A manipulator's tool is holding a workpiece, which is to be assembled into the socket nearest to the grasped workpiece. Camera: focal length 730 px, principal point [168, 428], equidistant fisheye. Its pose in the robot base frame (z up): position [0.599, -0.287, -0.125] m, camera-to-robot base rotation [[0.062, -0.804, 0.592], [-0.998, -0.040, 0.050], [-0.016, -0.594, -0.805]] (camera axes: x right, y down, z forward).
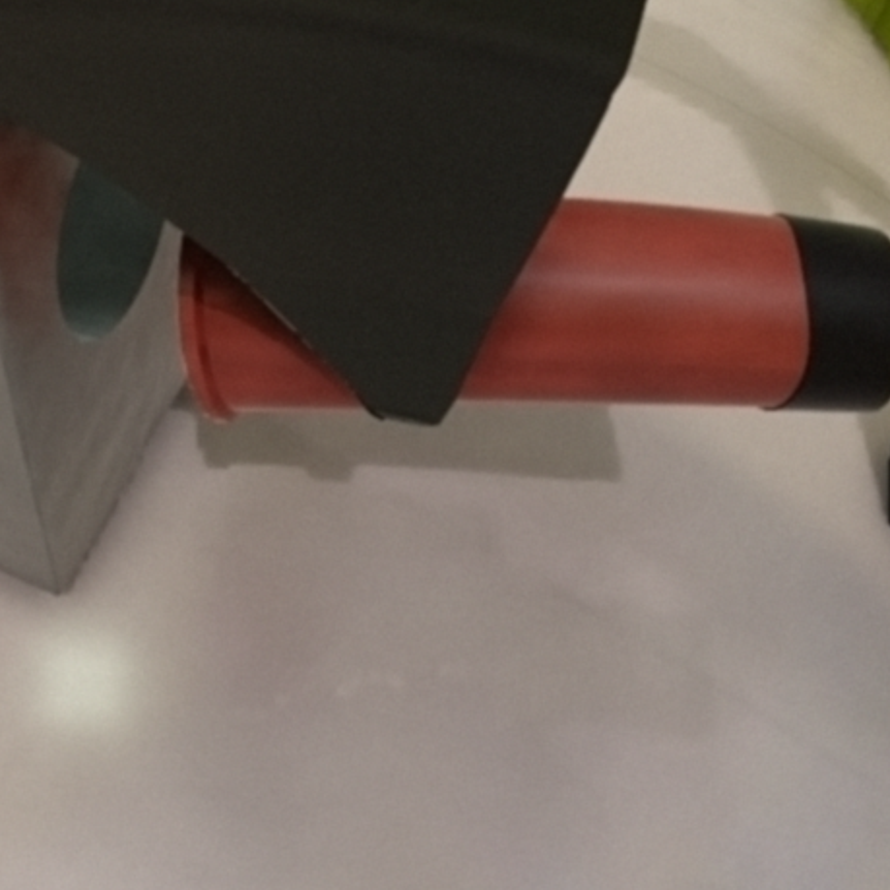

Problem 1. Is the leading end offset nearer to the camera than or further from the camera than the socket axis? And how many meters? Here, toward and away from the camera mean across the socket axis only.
0.0021 m further
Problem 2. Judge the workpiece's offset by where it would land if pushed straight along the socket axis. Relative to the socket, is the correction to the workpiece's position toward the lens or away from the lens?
Toward the lens
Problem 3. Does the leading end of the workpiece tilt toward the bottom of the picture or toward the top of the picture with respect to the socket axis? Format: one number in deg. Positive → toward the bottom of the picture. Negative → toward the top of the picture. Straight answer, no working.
17
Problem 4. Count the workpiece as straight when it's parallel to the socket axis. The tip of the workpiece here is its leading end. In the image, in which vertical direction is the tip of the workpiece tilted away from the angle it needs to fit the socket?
Down
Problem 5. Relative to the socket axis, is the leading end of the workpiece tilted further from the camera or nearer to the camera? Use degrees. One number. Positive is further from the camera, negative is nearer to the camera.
4
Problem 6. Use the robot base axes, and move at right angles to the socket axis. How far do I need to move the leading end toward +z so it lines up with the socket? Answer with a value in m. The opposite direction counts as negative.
0.0089
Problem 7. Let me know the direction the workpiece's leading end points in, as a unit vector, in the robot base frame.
[0.18, 0.95, -0.25]
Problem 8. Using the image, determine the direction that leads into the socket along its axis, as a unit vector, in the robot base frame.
[0.34, 0.94, 0.00]
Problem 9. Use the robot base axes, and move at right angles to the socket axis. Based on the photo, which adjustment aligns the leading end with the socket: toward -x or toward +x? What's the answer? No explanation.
+x
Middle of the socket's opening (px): [121, 219]
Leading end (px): [217, 299]
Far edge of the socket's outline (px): [161, 233]
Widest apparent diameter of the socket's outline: 254 px
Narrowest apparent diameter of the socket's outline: 100 px
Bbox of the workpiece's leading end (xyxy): [173, 176, 249, 421]
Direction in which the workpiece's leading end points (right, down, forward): [-0.93, -0.03, 0.36]
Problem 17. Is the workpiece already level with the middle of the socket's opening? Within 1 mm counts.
No
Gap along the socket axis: 0.0221 m
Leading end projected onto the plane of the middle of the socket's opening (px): [112, 270]
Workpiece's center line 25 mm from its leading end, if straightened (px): [344, 337]
